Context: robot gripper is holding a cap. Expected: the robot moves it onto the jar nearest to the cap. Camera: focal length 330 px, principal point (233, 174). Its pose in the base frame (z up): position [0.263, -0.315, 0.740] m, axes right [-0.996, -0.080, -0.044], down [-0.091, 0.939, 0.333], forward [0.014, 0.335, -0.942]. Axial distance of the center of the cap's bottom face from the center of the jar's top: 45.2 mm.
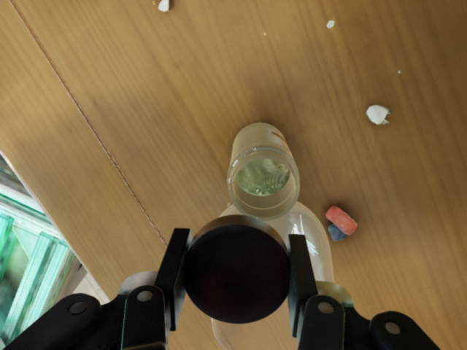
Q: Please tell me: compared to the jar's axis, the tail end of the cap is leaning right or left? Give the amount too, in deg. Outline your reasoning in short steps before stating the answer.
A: Leading end at (237, 262)
10 mm back along its center line: (236, 274)
If it were straight, that would be at (236, 276)
The difference has a component of 0.0 px left
At about 2.47 px/mm, that's 0.0 / 2.47 = 0.0 mm
Its tail end leans asin(0.0 / 10) = 0° that way
So: 0°
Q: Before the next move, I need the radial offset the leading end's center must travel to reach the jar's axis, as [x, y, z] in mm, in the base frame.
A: [-11.5, -17.1, 0.0]
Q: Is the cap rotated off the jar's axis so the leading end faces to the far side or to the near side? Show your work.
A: Leading end at (237, 262)
10 mm back along its center line: (236, 274)
If it were straight, that would be at (236, 276)
The difference has a component of 2.1 px to the near side
At about 2.09 px/mm, that's 2.1 / 2.09 = 1.0 mm
Its tail end leans asin(1.0 / 10) = 6° that way, so its leading end points to the far side
So: far side
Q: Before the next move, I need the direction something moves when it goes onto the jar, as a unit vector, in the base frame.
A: [0.00, 0.00, -1.00]
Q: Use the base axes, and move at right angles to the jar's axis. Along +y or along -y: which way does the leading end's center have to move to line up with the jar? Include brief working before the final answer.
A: Move right ≈ 13.5 mm, along [-0.99, -0.12, 0.00]
Move to the far side ≈ -15.6 mm, along [-0.12, 0.99, 0.00]
y: 13.5 × -0.12 + -15.6 × 0.99 = -17.1 mm
So: -y
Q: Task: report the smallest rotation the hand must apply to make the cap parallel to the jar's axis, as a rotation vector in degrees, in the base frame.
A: [-6, -1, 0]
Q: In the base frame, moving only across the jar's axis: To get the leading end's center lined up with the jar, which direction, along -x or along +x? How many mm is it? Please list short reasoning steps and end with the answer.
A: Move right ≈ 13.5 mm, along [-0.99, -0.12, 0.00]
Move to the far side ≈ -15.6 mm, along [-0.12, 0.99, 0.00]
x: 13.5 × -0.99 + -15.6 × -0.12 = -11.5 mm
So: 11.5 mm -x
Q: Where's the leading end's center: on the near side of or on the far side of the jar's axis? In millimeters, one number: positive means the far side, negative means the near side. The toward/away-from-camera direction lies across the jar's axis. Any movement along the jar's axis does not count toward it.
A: 15.6
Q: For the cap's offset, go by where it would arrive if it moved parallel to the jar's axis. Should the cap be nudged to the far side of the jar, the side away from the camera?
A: No
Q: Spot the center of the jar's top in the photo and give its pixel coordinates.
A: (264, 189)
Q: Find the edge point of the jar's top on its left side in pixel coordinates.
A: (228, 189)
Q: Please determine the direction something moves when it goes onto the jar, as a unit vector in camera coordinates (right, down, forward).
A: [0.04, -0.33, 0.94]
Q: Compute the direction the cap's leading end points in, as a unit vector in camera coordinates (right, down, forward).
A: [0.05, -0.24, 0.97]
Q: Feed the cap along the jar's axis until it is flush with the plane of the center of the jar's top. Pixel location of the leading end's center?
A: (240, 215)
